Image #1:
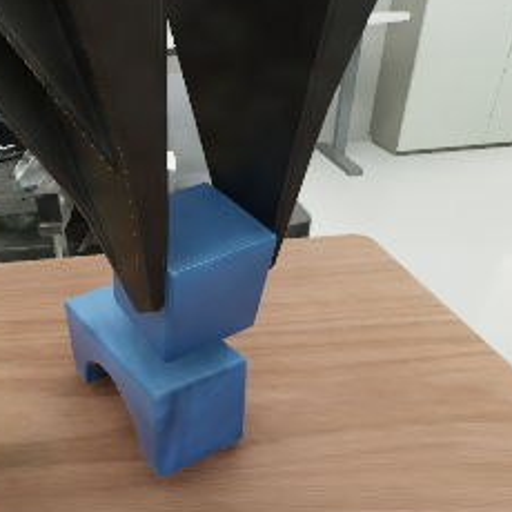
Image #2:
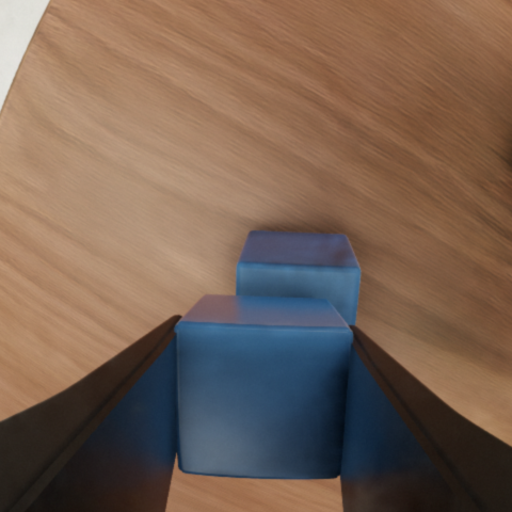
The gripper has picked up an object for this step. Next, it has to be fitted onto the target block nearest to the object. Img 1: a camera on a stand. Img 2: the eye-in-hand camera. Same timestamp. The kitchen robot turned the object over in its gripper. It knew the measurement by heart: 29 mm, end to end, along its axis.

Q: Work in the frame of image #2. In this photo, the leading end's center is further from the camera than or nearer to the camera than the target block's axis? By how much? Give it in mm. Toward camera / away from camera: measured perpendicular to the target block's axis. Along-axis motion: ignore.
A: Nearer, 10 mm
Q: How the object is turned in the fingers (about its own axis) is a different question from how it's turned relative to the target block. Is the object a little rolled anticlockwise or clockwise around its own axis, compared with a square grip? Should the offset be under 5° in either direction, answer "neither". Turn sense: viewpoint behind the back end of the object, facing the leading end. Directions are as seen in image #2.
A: neither
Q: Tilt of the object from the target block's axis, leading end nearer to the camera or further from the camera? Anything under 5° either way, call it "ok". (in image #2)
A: Further
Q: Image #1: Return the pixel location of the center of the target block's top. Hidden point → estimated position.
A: (143, 324)
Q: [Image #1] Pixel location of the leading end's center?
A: (181, 312)
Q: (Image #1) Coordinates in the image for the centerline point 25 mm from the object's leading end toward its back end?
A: (189, 238)
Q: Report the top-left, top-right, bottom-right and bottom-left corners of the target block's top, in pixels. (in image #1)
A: (61, 299), (136, 274), (250, 357), (154, 398)
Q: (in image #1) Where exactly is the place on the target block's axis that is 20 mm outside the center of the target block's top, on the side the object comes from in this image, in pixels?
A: (138, 262)
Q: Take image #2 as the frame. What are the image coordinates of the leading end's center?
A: (263, 357)
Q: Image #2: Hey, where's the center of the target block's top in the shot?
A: (292, 378)
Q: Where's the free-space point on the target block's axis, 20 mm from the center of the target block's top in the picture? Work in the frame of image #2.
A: (291, 430)
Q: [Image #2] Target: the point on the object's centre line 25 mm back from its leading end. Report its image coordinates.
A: (261, 399)
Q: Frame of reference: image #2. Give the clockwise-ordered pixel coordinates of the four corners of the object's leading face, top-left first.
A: (201, 293), (330, 297), (323, 414), (200, 410)
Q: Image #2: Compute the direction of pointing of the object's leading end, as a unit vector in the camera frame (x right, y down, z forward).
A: [-0.02, 0.00, 1.00]
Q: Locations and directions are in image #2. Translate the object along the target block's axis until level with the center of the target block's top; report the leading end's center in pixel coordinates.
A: (265, 343)
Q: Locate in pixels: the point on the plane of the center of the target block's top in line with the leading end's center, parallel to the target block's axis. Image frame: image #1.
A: (182, 331)
